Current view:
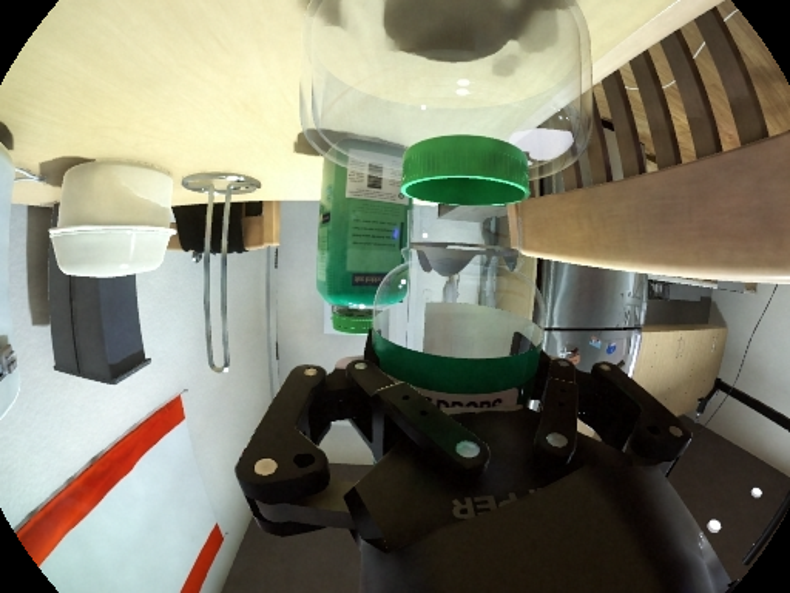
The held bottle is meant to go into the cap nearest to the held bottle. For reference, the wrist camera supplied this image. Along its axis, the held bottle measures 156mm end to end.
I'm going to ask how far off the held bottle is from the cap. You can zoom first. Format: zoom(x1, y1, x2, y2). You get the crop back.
zoom(290, 160, 650, 520)
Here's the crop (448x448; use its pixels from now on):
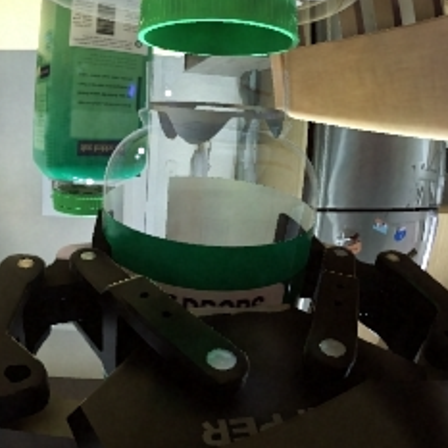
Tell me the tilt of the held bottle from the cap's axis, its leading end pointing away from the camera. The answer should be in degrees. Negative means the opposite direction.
-6
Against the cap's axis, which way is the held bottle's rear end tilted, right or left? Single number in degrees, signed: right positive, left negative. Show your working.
Leading end at (218, 65)
50 mm back along its center line: (209, 201)
If it were straight, that would be at (209, 204)
The difference has a component of 0.1 px right
At about 2.7 px/mm, that's 0.1 / 2.7 = 0.0 mm
Its rear end leans asin(0.0 / 50) = 0° that way
So: 0
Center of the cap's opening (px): (218, 40)
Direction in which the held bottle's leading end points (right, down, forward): [0.02, -0.97, -0.23]
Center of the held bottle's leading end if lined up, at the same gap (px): (217, 67)
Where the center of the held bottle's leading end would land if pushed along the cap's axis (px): (219, 37)
